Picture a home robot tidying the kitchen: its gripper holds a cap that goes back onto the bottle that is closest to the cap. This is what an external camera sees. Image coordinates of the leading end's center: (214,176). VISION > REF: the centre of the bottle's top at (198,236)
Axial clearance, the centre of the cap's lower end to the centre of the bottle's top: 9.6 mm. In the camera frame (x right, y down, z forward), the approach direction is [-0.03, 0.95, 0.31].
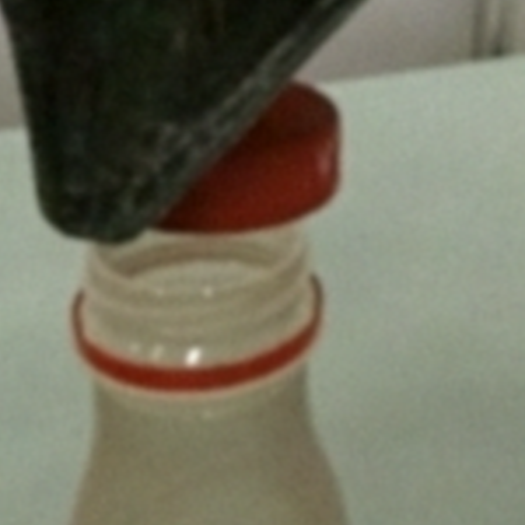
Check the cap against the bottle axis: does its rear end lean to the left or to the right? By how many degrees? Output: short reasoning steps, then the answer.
Leading end at (214,176)
10 mm back along its center line: (214,117)
If it were straight, that would be at (213,116)
The difference has a component of 0.9 px to the right
At about 6.59 px/mm, that's 0.9 / 6.59 = 0.1 mm
Its rear end leans asin(0.1 / 10) = 1° that way, so its leading end points to the left
Answer: 1° right
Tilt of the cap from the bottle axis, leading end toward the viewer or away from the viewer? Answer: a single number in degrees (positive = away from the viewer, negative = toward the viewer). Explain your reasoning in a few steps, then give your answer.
Leading end at (214,176)
10 mm back along its center line: (214,117)
If it were straight, that would be at (213,116)
The difference has a component of 0.2 px toward the viewer
At about 2.18 px/mm, that's 0.2 / 2.18 = 0.1 mm
Its rear end leans asin(0.1 / 10) = 1° that way, so its leading end points away from the viewer
Answer: +1
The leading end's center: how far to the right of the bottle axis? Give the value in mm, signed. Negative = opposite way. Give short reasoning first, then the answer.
Leading end at (214,176), bottle at (198,236)
Gap along the axis ≈ 9.6 mm
Pushed straight on, it lands at (215,231)
Its miss has a component of 17.1 px to the right
Scale that way ≈ 6.36 px/mm
Offset = 17.1 / 6.36 = 2.7 mm
Answer: +2.7
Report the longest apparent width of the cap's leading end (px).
259
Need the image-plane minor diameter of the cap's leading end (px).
105
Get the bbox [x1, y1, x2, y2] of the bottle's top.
[87, 191, 307, 293]
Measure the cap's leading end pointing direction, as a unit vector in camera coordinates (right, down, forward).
[-0.05, 0.95, 0.32]
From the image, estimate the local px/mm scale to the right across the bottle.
6.4
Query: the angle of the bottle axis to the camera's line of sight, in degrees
63
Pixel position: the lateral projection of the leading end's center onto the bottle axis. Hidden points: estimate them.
(197,180)
